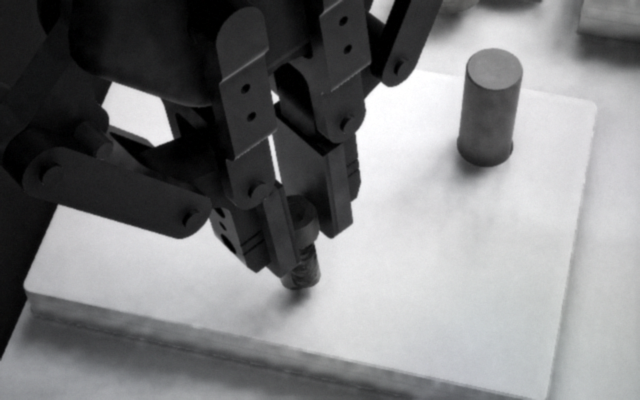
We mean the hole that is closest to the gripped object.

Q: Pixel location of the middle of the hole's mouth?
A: [295, 275]
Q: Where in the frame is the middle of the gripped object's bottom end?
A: [306, 277]
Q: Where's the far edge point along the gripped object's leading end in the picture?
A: [306, 265]
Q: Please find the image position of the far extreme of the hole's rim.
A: [294, 262]
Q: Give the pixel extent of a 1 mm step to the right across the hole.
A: 3.5
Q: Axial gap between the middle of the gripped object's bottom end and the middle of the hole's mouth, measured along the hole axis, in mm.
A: 4 mm
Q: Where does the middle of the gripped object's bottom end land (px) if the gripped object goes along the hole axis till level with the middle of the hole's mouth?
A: [307, 284]
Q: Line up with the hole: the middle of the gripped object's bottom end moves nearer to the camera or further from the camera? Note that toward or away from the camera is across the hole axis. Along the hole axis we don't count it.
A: further
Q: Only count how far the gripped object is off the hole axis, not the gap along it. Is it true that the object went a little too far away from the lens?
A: No
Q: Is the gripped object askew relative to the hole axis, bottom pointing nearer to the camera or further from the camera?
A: nearer
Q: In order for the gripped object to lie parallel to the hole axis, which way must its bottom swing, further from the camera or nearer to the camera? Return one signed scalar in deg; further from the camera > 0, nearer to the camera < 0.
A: 7.6
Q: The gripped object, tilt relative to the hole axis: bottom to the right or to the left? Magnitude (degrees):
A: 5.6 degrees right
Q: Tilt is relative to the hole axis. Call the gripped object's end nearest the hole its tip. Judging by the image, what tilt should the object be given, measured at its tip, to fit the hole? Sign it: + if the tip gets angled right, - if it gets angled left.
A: -5.6°
